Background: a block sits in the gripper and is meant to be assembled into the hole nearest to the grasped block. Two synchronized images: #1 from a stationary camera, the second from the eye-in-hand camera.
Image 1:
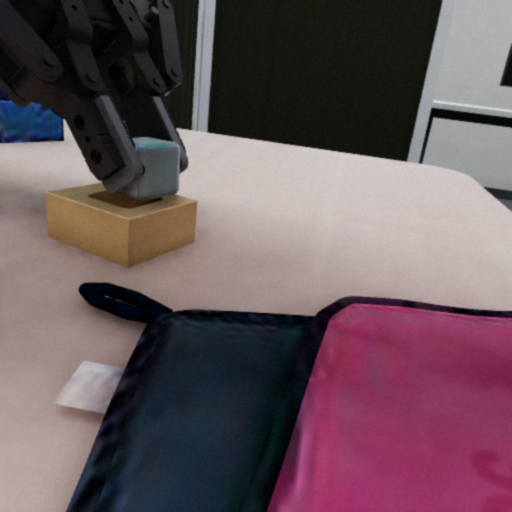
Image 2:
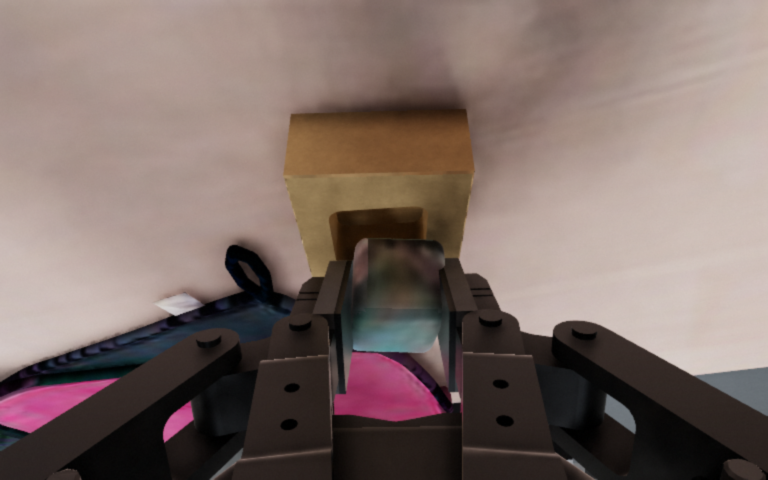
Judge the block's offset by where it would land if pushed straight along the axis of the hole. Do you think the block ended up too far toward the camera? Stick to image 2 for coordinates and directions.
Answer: No
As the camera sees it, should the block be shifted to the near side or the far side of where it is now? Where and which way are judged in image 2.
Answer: the near side
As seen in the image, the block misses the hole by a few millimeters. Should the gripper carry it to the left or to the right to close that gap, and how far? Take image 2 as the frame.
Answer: To the left, 5 mm
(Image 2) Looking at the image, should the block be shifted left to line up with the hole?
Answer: Yes
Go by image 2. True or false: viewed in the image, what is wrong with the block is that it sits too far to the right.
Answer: True
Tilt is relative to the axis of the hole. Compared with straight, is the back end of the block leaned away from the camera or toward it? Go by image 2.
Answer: Toward the camera
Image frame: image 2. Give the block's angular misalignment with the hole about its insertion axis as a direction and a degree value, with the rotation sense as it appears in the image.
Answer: clockwise 9 deg
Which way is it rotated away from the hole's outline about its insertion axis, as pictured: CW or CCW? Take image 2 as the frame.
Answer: CW
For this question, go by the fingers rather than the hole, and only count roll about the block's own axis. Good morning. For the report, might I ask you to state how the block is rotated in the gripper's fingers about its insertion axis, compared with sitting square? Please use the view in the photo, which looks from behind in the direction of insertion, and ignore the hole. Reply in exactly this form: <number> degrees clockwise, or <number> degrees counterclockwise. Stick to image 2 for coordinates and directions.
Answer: 9 degrees clockwise
